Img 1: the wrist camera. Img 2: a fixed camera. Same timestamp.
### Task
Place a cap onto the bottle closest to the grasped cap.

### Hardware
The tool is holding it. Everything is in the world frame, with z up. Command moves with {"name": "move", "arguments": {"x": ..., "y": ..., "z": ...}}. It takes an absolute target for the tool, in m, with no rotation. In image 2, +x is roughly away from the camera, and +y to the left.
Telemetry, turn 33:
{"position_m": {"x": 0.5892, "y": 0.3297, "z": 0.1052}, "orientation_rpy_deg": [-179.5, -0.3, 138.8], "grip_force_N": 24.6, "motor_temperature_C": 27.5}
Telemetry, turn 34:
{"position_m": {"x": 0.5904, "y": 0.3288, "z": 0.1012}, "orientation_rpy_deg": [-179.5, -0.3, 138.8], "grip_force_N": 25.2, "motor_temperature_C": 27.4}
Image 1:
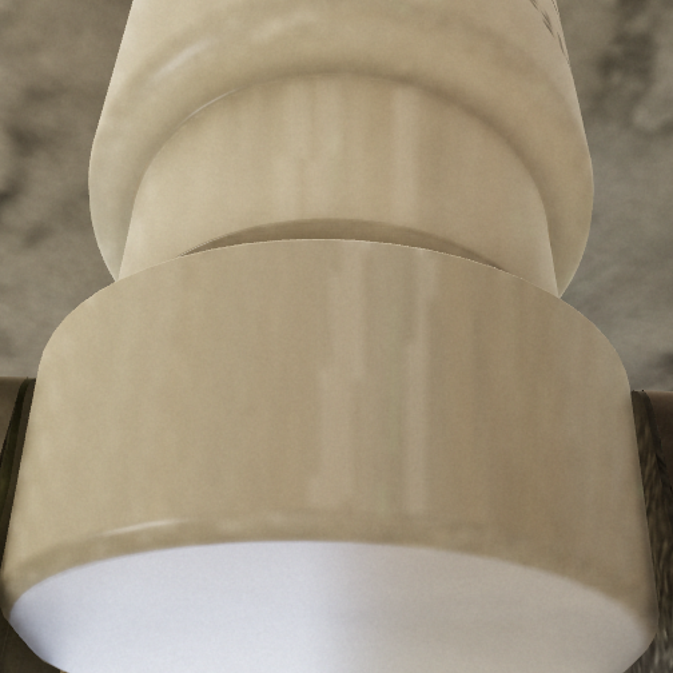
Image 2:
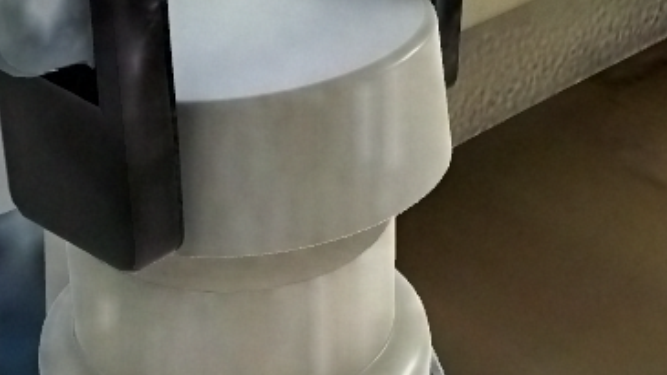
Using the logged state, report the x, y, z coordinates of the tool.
{"x": 0.5904, "y": 0.3288, "z": 0.1012}

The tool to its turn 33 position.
{"name": "move", "arguments": {"x": 0.5892, "y": 0.3297, "z": 0.1052}}

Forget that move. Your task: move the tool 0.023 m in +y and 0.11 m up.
{"name": "move", "arguments": {"x": 0.5904, "y": 0.3518, "z": 0.2112}}

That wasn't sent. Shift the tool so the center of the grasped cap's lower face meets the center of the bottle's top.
{"name": "move", "arguments": {"x": 0.5941, "y": 0.3332, "z": 0.0949}}

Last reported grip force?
25.2 N
